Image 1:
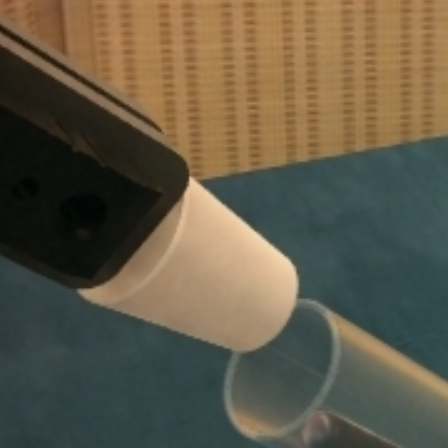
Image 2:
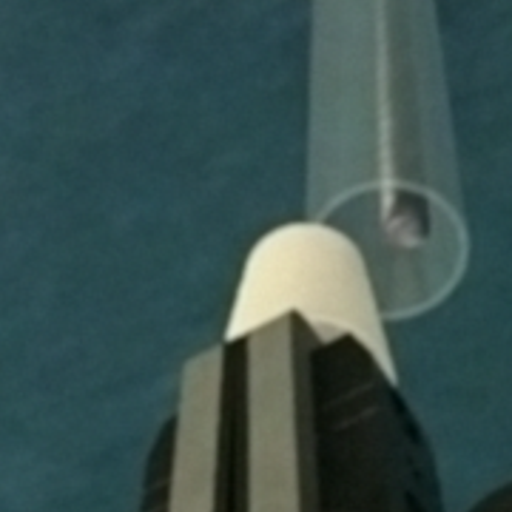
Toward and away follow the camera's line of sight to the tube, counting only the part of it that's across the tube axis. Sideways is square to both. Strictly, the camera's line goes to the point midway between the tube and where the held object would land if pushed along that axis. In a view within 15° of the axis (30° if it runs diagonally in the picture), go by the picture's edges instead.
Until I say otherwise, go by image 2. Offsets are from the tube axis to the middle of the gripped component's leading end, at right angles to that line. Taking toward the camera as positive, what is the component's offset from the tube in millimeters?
-1 mm

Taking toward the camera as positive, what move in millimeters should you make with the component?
1 mm

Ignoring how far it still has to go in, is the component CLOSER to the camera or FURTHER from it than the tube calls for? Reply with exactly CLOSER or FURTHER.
FURTHER

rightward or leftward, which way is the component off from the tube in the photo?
leftward
